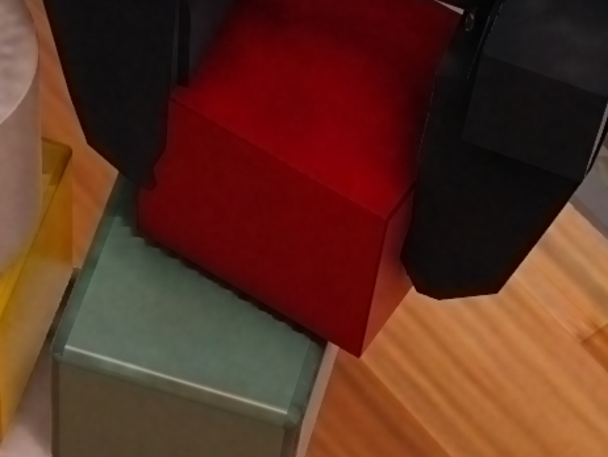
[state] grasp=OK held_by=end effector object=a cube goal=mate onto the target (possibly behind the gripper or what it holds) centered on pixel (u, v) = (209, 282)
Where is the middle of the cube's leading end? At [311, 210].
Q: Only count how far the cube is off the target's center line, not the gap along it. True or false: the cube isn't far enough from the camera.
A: False

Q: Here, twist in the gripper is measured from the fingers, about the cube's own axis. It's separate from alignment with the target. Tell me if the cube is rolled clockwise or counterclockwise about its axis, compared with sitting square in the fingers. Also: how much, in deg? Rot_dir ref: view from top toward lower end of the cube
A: 11° clockwise

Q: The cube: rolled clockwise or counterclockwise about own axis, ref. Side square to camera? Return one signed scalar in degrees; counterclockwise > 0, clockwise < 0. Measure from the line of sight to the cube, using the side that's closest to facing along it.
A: -25

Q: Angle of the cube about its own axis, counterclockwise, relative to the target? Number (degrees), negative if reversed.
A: -16

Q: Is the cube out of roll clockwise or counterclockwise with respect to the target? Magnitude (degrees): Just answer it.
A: 16° clockwise
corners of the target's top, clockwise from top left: [124, 152], [365, 219], [299, 422], [46, 348]
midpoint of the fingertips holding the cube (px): [316, 165]
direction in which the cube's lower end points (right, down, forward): [-0.05, 0.53, 0.85]
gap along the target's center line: 1.5 mm
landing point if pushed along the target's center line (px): [310, 217]
